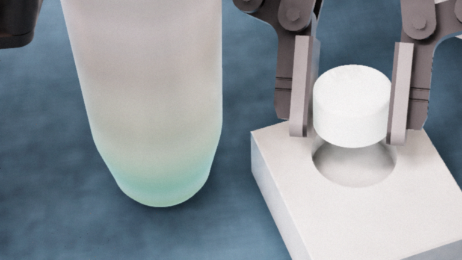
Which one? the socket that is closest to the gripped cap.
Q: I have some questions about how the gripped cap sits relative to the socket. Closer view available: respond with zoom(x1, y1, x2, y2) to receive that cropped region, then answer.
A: zoom(280, 60, 440, 220)
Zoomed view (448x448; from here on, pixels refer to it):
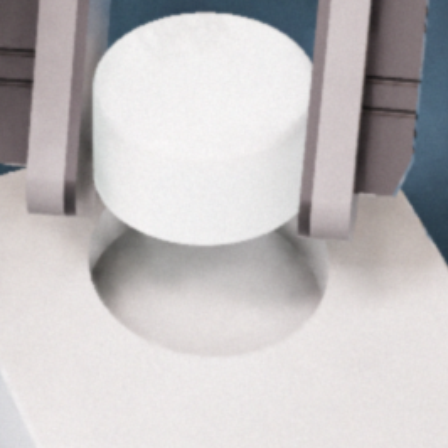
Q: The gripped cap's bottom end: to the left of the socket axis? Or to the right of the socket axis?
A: left
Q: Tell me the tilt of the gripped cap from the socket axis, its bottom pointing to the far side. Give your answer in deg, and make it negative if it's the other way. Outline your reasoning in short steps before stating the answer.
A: If it were straight, the gripped cap would be seen about 40° from end-on
It's seen about 48° from end-on
Its top leans 48 - 40 = 8° to the far side, so its bottom points to the near side
Answer: -8
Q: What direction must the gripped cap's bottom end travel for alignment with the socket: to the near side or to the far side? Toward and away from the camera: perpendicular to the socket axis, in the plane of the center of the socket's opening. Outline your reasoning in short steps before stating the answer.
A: Bottom at [204, 170], socket at [208, 259]
Gap along the axis ≈ 12.2 mm
Pushed straight in, it lands at [199, 225]
Its miss has a component of 33.0 px to the far side
Scale that way ≈ 5.59 px/mm
Offset = 33.0 / 5.59 = 5.9 mm
Answer: near side
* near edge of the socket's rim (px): [199, 356]
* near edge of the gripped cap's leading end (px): [195, 246]
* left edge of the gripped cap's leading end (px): [93, 165]
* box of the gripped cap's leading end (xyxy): [93, 99, 316, 246]
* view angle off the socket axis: 38 degrees
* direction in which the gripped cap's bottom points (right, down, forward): [0.07, 0.74, 0.67]
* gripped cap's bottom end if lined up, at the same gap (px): [214, 204]
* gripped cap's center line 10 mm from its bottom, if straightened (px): [208, 123]
